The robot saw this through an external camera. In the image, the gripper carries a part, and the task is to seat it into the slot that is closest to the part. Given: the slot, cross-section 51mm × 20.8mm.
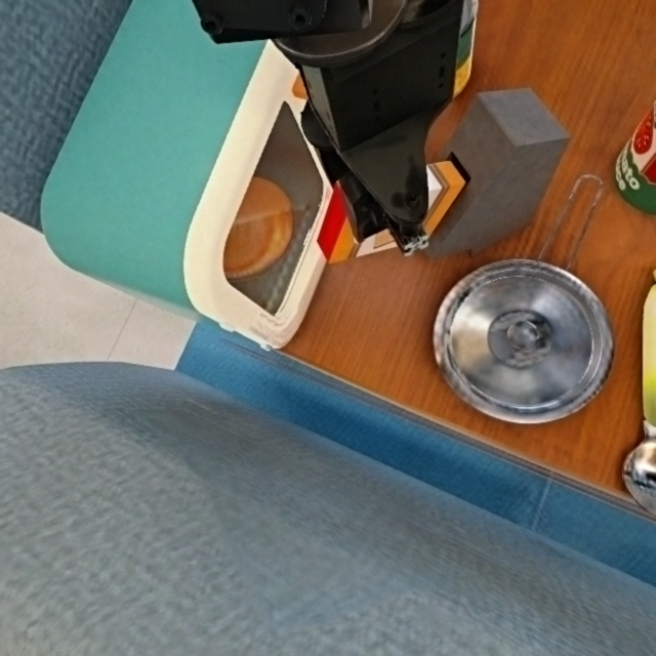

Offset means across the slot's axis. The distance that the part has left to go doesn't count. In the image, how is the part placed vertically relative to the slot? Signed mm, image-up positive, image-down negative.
-2.5 mm
